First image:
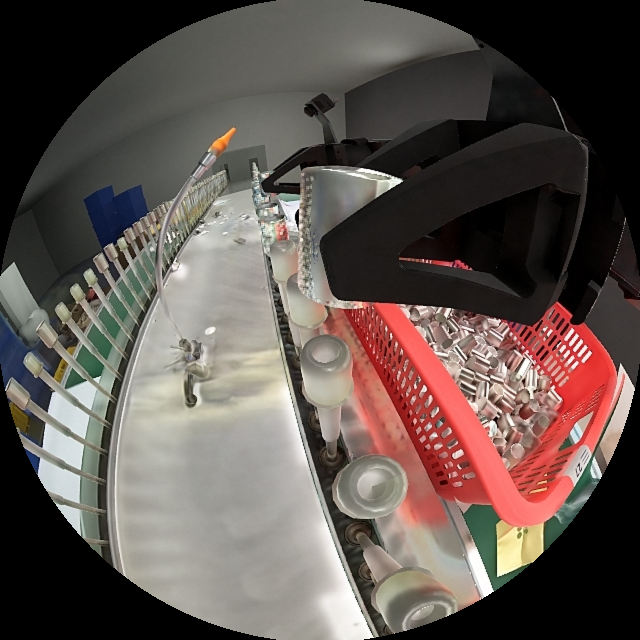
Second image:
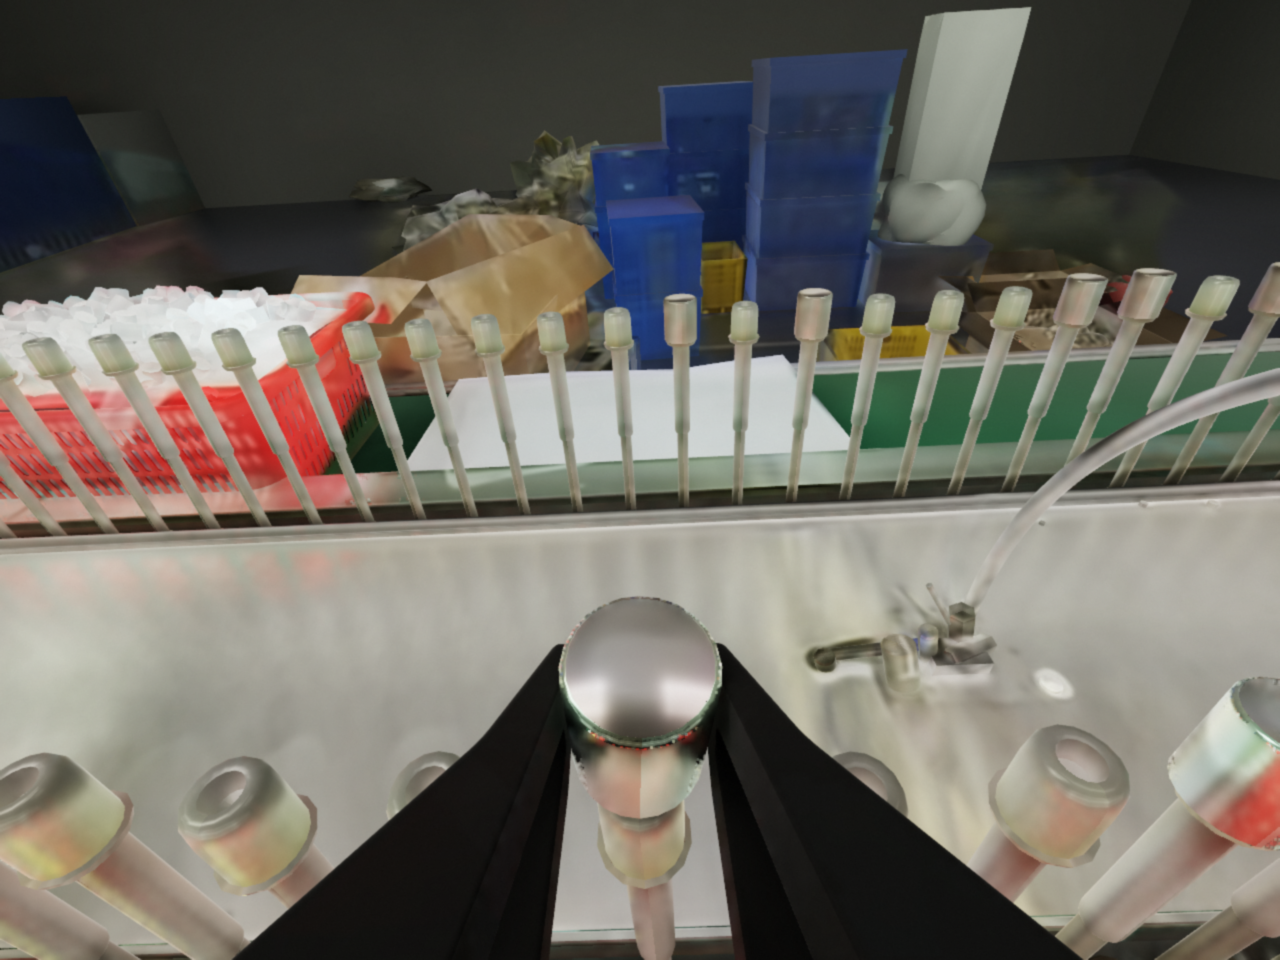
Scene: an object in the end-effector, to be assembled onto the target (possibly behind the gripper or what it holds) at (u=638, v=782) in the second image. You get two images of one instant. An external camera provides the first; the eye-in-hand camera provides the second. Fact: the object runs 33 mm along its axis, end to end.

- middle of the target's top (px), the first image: (325, 350)
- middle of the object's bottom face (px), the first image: (340, 283)
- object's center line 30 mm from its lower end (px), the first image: (353, 179)
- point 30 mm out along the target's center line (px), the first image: (323, 282)
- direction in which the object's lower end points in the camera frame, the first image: [-0.07, 0.78, 0.62]
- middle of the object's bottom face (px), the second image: (639, 744)
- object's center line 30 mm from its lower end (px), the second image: (640, 668)
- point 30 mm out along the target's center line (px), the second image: (630, 709)
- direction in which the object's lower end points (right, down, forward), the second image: [-0.01, 0.72, 0.69]
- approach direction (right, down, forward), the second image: [0.05, 0.81, 0.59]
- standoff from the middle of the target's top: 27 mm
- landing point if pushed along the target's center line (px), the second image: (645, 808)
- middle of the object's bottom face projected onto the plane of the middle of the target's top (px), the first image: (339, 343)
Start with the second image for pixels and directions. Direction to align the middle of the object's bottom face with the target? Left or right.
left
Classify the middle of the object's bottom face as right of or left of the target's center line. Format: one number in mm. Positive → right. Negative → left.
1
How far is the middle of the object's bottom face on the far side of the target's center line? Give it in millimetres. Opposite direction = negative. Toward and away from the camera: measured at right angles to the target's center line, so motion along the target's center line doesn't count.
-6
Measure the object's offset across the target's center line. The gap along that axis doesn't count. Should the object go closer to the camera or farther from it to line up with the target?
Farther
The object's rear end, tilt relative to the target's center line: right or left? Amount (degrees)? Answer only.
right, 2.6°
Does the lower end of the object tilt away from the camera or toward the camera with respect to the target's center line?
away
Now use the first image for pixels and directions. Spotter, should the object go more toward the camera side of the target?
Yes
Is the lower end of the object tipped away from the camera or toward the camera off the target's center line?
toward
